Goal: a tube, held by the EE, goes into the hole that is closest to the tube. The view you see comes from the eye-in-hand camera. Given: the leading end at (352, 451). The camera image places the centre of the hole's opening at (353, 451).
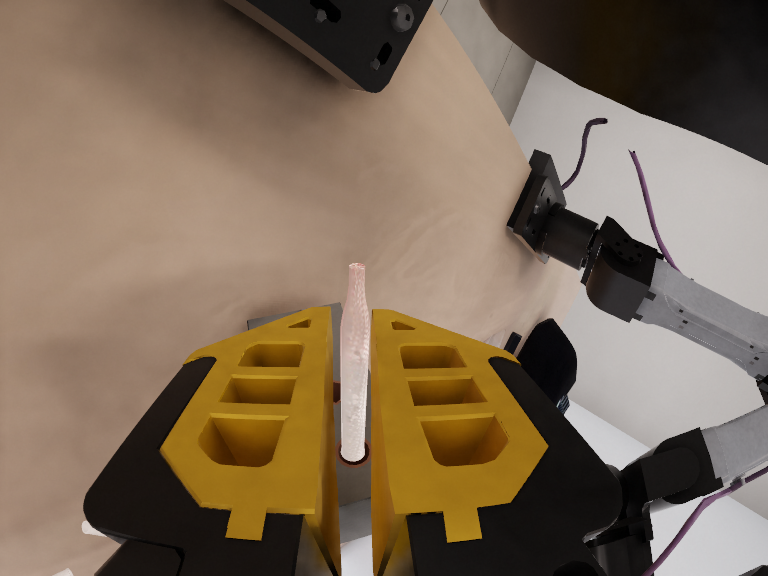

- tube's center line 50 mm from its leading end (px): (356, 314)
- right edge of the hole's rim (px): (369, 450)
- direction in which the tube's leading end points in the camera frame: [-0.06, 0.88, 0.48]
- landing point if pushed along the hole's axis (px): (353, 470)
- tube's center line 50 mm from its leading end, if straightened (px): (350, 340)
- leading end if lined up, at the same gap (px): (353, 430)
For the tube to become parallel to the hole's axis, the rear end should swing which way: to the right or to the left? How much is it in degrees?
left, 1°
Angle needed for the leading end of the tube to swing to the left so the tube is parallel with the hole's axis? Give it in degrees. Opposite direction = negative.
-1
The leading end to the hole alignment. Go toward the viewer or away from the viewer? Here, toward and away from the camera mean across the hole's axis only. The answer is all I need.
away
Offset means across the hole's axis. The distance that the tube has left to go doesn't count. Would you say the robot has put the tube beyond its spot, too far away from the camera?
No
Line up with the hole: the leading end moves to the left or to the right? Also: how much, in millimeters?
0 mm
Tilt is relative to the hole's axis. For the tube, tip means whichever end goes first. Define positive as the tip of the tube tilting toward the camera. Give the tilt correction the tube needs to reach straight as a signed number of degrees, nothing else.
-10
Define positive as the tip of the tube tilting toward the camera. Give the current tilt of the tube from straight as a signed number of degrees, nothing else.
10
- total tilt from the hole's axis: 10°
